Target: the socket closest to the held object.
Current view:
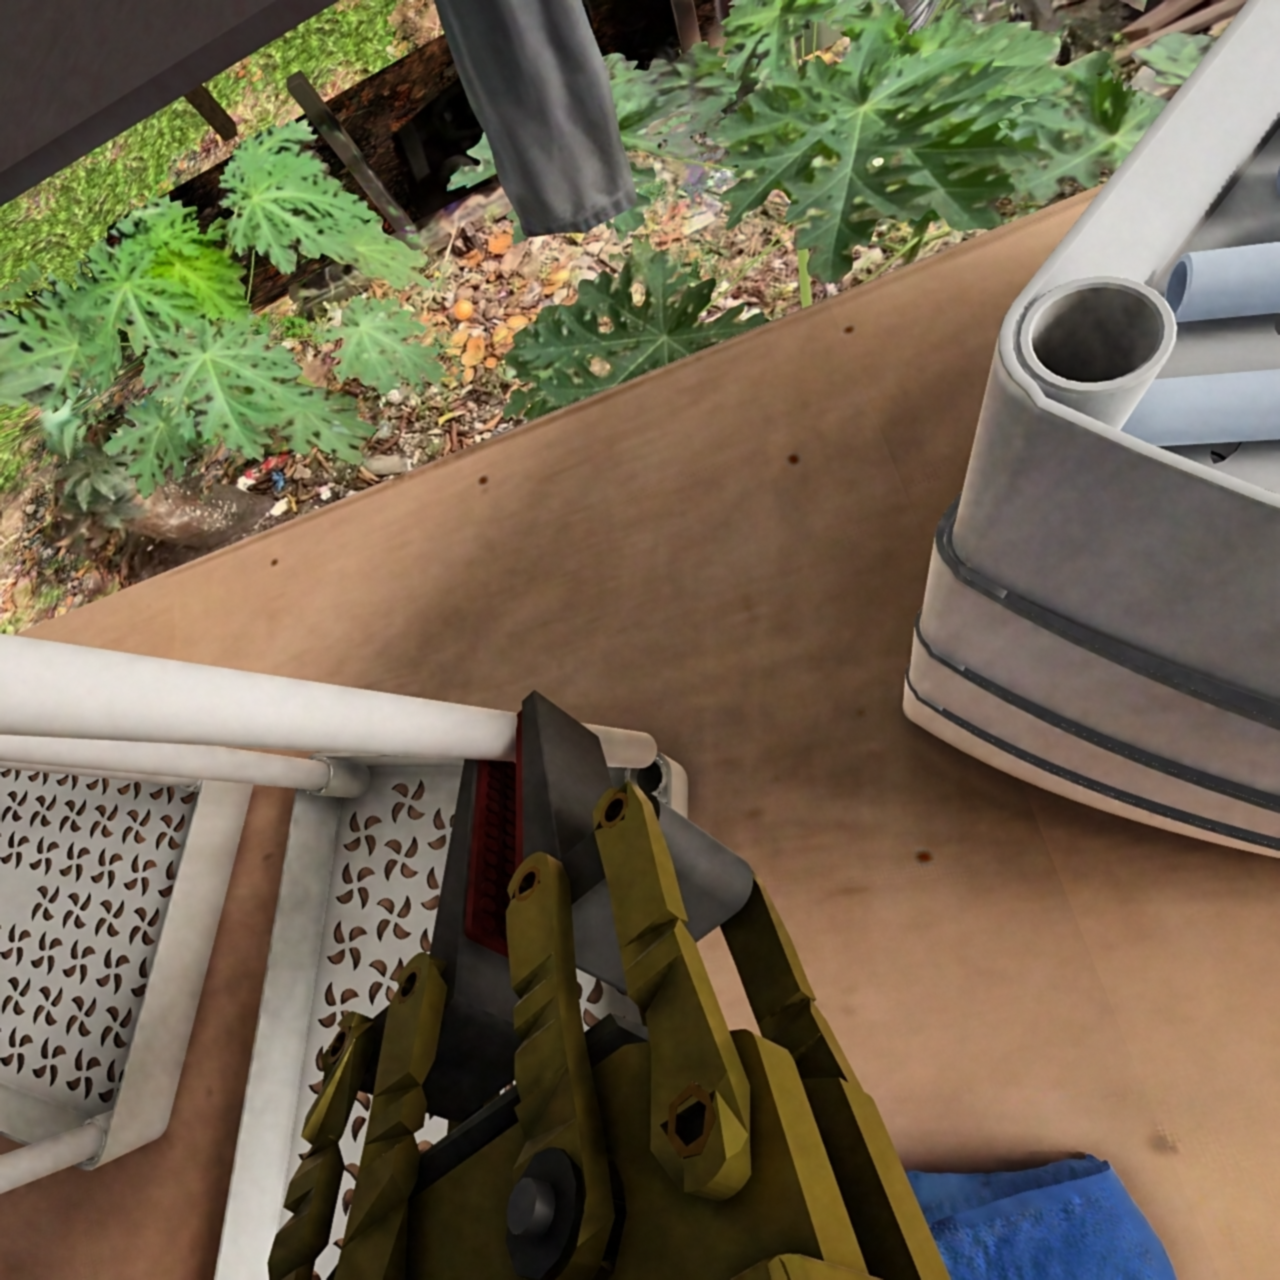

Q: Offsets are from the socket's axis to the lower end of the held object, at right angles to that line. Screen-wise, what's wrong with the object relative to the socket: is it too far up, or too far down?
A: It's too far up on the screen.
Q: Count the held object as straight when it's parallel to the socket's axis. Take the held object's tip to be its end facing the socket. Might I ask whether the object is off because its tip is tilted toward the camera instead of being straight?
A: Yes
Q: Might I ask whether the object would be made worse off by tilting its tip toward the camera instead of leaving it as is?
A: Yes
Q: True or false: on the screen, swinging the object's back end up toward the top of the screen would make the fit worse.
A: False
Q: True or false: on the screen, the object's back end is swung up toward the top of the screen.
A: False
